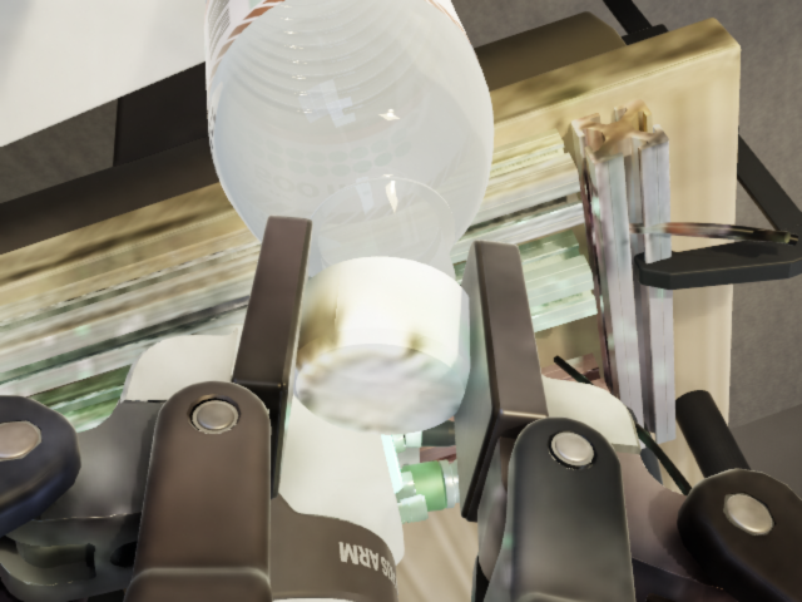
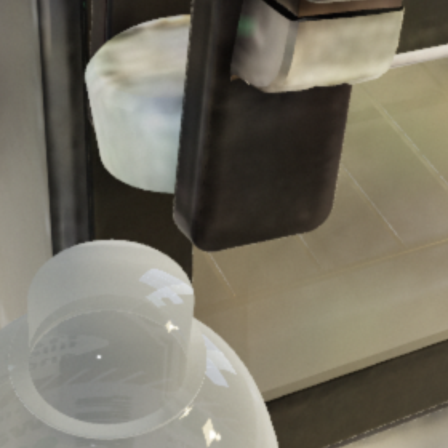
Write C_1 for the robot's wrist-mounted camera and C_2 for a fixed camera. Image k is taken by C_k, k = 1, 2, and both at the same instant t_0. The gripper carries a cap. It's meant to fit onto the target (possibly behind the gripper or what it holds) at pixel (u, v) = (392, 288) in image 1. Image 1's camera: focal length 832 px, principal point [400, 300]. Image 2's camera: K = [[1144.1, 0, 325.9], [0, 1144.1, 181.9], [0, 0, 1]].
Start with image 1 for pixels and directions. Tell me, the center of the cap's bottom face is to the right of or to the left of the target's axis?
left

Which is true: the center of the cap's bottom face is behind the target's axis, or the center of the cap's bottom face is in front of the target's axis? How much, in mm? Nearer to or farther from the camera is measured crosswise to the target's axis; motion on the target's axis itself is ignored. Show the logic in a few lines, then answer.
Image 1: leading end at [385, 315], target at [392, 288]
Image 2: leading end at [194, 139], target at [112, 297]
Let g be the gap along the axis, d the offset away from image 1's camera, and s the offset to the right in image 1
s ≈ -2.2 mm
In image 1 it looks 3.7 mm out along the axis: 0.72 g + 0.69 d + 0.01 s = 3.7
In image 2 it looks 23.0 mm out along the axis: 0.67 g - 0.49 d - 0.55 s = 23.0
Solving: g = 20.7 mm, d = -16.2 mm
=> in front, 16.2 mm

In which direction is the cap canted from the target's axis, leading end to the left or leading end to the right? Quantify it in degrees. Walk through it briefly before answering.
Leading end at [385, 315]
10 mm back along its center line: [381, 369]
If it were straight, that would be at [396, 365]
The difference has a component of 15.8 px to the left
At about 6.86 px/mm, that's 15.8 / 6.86 = 2.3 mm
Its rear end leans asin(2.3 / 10) = 13° that way, so its leading end points to the right
=> right, 13°

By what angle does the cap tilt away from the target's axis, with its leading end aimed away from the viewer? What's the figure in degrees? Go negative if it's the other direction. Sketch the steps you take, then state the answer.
If it were straight, the cap would be seen about 48° from end-on
It's seen about 52° from end-on
Its rear end leans 52 - 48 = 4° away from the viewer, so its leading end points toward the viewer
=> -4

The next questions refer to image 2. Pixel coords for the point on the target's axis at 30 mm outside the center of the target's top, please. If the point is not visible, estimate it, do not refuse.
[119, 140]

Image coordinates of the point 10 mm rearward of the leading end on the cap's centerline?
[186, 78]

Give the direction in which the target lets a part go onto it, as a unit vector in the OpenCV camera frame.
[-0.15, 0.74, 0.65]

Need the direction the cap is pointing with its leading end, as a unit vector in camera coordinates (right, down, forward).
[0.05, 0.82, 0.57]

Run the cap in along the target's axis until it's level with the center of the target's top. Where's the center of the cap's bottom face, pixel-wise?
[184, 240]

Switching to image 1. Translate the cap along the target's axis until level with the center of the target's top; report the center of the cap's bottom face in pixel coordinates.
[364, 227]

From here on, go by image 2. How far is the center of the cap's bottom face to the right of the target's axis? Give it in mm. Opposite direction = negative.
10.1

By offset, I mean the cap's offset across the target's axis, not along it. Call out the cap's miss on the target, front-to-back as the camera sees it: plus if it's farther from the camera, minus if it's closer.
+12.8 mm

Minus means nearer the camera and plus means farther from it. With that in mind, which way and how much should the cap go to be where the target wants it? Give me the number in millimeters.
-12.8 mm
